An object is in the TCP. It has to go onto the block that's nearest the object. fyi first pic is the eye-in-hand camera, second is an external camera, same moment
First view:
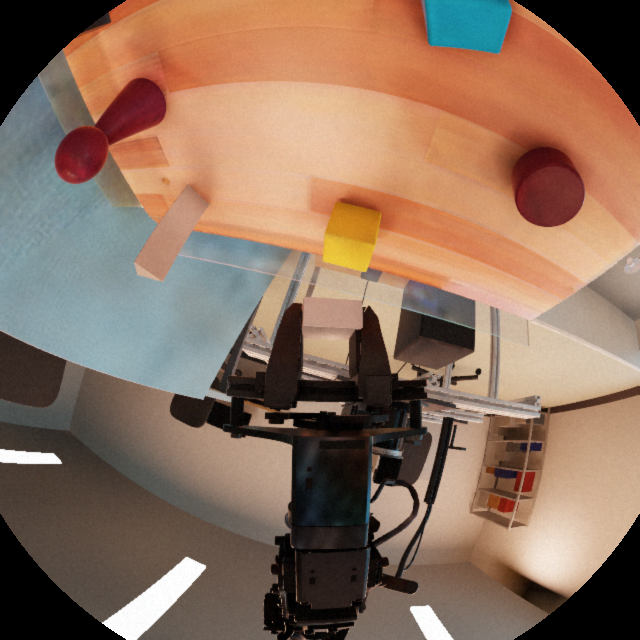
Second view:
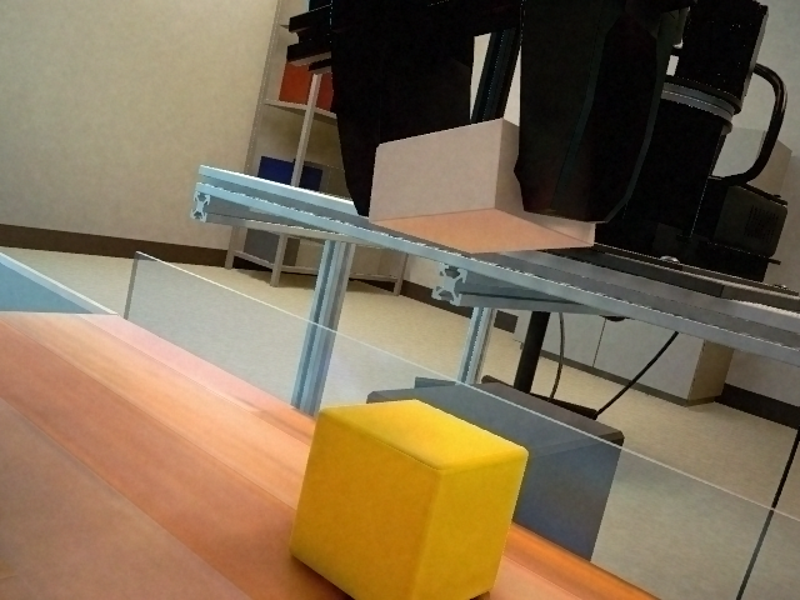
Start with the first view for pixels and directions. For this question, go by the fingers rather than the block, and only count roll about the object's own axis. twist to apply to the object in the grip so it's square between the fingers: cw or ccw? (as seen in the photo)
ccw
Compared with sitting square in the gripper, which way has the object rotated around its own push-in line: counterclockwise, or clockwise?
It has rotated clockwise, by 5.7 degrees.
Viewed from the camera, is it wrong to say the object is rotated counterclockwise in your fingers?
Yes
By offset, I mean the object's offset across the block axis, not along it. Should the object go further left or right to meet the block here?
right
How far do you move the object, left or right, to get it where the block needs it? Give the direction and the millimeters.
1.7 mm right
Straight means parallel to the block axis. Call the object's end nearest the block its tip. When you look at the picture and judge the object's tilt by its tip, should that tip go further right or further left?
The tip should go further right.
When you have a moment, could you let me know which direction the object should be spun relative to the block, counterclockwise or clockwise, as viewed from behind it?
Counterclockwise
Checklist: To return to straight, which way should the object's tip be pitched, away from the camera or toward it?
The tip should be pitched 5.7° away from the camera.
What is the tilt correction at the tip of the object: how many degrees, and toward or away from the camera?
5.7° away from the camera
